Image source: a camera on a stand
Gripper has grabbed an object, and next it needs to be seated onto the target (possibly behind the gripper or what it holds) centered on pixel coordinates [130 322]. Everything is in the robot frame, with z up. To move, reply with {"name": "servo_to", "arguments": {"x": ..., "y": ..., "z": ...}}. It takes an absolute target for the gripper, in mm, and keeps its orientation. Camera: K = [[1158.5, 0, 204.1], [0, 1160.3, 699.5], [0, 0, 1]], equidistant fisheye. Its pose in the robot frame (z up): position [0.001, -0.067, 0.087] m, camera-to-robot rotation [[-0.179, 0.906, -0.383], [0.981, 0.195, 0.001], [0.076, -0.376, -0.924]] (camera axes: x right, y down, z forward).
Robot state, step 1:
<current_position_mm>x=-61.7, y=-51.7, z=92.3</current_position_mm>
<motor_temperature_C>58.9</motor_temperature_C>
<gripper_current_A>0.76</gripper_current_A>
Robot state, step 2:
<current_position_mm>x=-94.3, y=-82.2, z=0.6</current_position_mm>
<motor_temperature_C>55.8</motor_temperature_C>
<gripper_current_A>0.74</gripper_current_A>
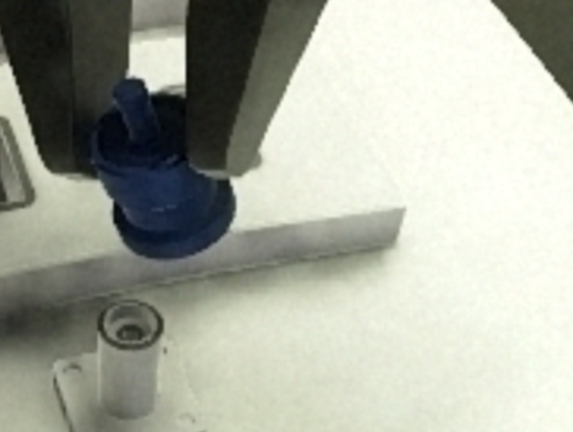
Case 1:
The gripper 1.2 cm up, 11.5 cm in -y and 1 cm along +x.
{"name": "servo_to", "arguments": {"x": -84.3, "y": -197.2, "z": 12.6}}

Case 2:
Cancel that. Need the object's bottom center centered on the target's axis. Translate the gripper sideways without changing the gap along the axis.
{"name": "servo_to", "arguments": {"x": -89.2, "y": -86.3, "z": 0.6}}

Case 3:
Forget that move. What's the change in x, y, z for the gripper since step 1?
x=-32.6, y=-30.5, z=-91.7
